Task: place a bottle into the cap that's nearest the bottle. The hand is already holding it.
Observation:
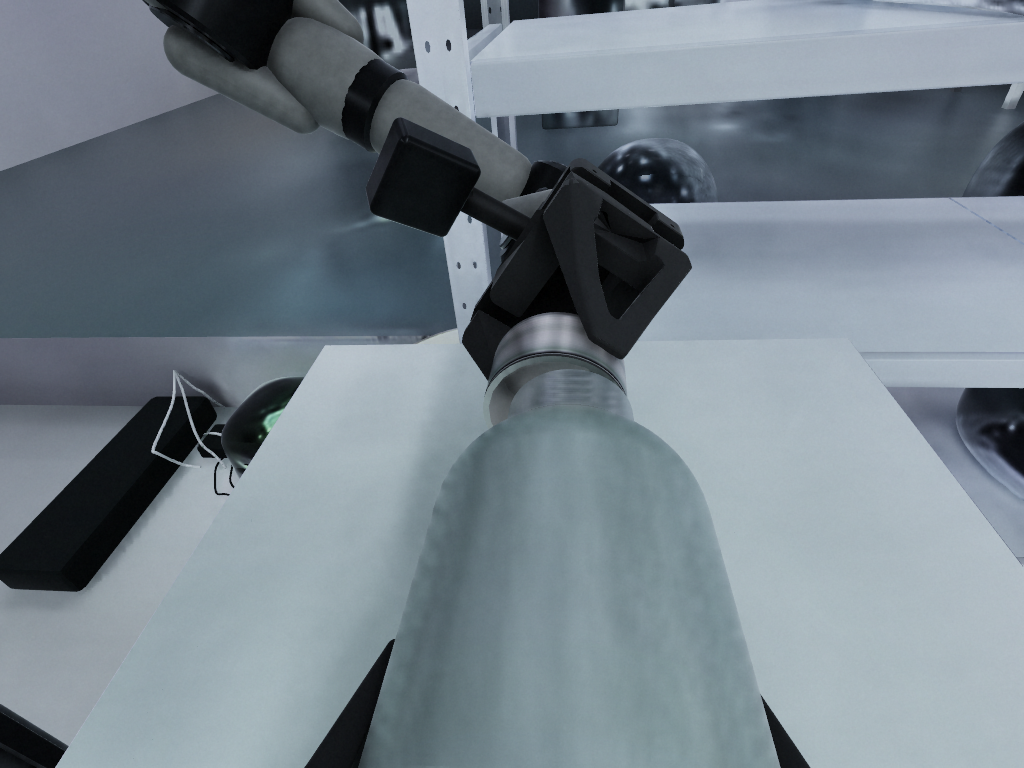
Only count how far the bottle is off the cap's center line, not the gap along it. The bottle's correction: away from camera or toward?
Away from the camera.
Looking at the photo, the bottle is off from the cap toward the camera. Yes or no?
Yes
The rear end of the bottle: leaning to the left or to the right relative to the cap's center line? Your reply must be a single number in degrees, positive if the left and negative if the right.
-1
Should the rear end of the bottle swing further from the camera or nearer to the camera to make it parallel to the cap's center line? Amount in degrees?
further, 4 degrees
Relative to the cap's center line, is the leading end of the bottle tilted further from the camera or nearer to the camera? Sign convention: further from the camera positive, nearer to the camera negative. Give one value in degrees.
4
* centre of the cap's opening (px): [554, 415]
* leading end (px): [569, 421]
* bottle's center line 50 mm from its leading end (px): [568, 540]
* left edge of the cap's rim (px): [488, 410]
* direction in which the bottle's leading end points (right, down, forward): [0.10, -0.56, 0.82]
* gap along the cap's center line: 6.9 mm
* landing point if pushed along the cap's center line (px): [570, 407]
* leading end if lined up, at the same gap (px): [553, 428]
